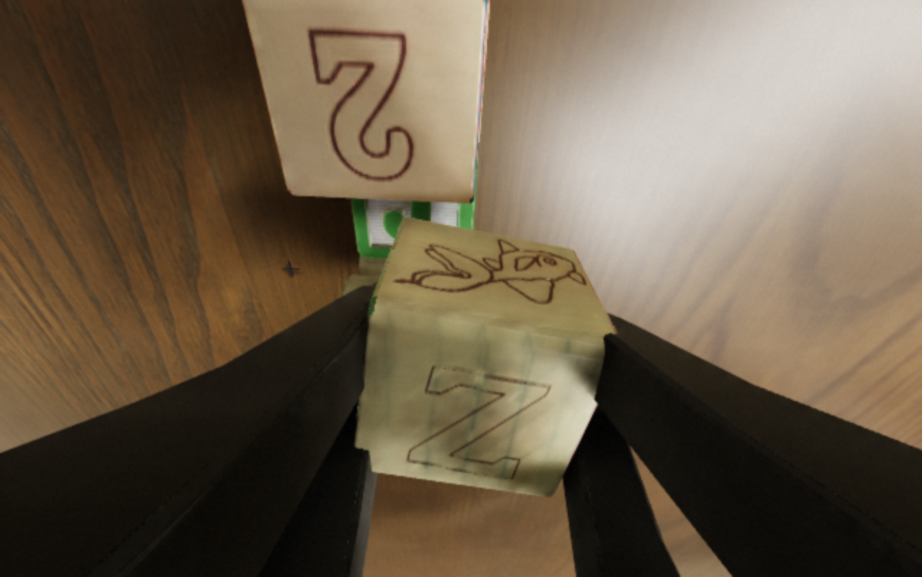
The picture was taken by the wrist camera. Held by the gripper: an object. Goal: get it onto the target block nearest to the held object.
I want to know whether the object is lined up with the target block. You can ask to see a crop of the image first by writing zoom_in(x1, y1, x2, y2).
zoom_in(170, 17, 730, 577)
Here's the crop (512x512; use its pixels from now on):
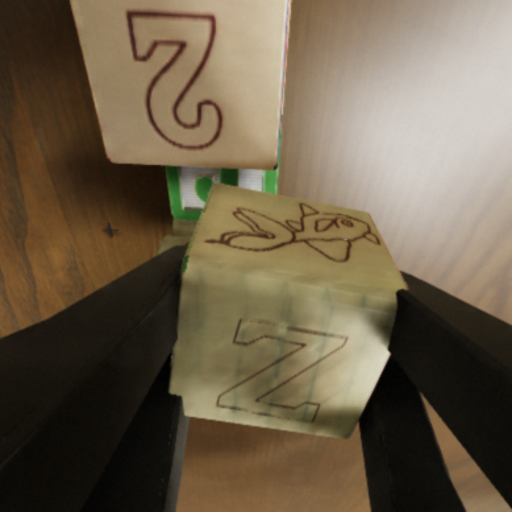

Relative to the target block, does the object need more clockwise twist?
No.

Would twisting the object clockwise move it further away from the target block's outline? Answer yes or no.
Yes

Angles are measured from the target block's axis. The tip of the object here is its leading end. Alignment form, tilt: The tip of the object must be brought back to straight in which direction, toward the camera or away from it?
The tip must be brought back 10.1° toward the camera.

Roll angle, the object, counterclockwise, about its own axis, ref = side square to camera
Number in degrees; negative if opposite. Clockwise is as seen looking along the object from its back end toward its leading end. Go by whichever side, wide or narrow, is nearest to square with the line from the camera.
-12.6

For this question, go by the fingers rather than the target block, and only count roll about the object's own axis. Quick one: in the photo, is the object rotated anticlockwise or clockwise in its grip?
It's rotated clockwise in its grip.

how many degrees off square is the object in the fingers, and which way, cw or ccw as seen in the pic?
8.7° cw

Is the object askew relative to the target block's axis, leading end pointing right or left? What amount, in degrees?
right, 1.0 degrees

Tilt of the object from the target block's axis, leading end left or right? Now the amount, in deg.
right, 1.0 degrees

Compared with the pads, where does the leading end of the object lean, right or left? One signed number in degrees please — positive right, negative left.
0.1
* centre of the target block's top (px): (221, 177)
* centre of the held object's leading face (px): (276, 259)
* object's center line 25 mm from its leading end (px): (276, 343)
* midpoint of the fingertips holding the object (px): (277, 286)
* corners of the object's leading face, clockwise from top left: (214, 179), (367, 209), (326, 324), (196, 303)
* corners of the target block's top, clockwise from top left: (157, 118), (282, 125), (275, 226), (171, 220)
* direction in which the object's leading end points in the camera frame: [0.02, -0.49, 0.87]
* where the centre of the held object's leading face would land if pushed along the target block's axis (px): (276, 185)
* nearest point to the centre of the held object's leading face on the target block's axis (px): (205, 250)
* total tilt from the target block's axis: 10.1 degrees
